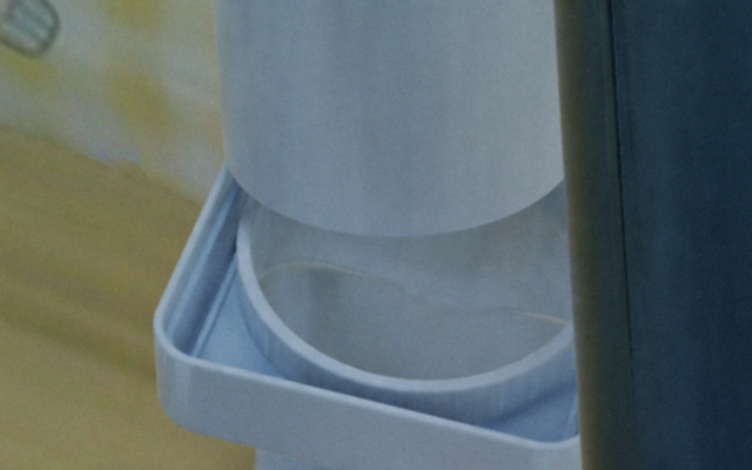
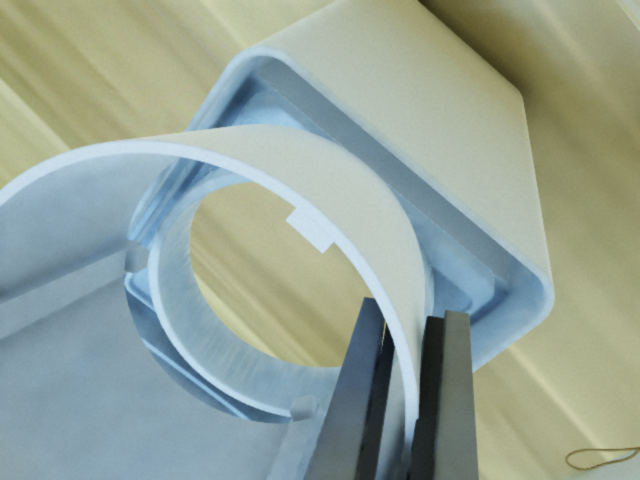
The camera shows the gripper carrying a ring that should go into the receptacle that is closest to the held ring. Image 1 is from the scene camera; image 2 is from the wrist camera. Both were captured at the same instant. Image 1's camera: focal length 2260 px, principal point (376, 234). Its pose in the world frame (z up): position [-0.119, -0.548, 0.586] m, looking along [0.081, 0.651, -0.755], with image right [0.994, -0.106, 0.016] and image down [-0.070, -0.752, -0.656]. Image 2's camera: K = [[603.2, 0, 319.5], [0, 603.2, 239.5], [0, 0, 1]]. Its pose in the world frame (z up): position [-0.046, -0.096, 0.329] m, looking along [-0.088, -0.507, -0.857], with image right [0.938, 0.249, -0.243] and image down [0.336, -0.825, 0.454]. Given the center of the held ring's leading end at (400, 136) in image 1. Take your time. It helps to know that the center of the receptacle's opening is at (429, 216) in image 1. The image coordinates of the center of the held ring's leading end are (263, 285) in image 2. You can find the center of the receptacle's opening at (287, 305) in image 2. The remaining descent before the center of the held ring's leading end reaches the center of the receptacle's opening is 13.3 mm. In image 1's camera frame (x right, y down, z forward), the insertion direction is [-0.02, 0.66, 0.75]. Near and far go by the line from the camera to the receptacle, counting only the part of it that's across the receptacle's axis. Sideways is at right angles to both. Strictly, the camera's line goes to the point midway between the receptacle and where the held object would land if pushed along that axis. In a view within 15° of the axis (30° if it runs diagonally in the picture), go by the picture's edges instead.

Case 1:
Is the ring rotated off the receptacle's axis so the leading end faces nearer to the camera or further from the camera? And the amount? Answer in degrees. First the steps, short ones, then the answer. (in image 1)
Leading end at (400, 136)
30 mm back along its center line: (398, 23)
If it were straight, that would be at (403, 44)
The difference has a component of 23.7 px further from the camera
At about 3.11 px/mm, that's 23.7 / 3.11 = 7.6 mm
Its rear end leans asin(7.6 / 30) = 15° that way, so its leading end points nearer to the camera
So: 15 deg nearer
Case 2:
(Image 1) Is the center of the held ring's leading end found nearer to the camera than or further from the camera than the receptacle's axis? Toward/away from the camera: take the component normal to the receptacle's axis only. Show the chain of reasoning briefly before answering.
Image 1: leading end at (400, 136), receptacle at (429, 216)
Image 2: leading end at (263, 285), receptacle at (287, 305)
Let g be the gap along the axis, d the offset away from image 1's camera, and s the offset to the right in image 1
s ≈ -7.6 mm
In image 1 it looks 18.1 mm out along the axis: 0.66 g + 0.75 d + 0.01 s = 18.1
In image 2 it looks -1.5 mm out along the axis: 0.61 g - 0.79 d - 0.01 s = -1.5
Solving: g = 13.5 mm, d = 12.4 mm
So: further
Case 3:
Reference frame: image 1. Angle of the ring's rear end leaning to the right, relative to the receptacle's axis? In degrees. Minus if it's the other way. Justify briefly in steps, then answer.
Leading end at (400, 136)
30 mm back along its center line: (398, 23)
If it were straight, that would be at (403, 44)
The difference has a component of 6.7 px to the left
At about 4.47 px/mm, that's 6.7 / 4.47 = 1.5 mm
Its rear end leans asin(1.5 / 30) = 3° that way, so its leading end points to the right
So: -3
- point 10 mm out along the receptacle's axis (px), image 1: (431, 187)
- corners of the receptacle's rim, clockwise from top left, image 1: (298, 15), (685, 98), (585, 453), (146, 346)
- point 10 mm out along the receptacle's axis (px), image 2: (277, 325)
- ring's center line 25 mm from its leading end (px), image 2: (232, 319)
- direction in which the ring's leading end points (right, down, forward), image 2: [0.18, -0.22, 0.96]
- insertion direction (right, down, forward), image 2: [0.24, -0.45, 0.86]
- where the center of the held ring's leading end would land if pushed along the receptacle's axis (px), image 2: (279, 261)
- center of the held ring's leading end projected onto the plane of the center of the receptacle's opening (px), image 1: (399, 175)
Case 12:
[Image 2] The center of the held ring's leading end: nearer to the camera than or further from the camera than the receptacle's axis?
nearer
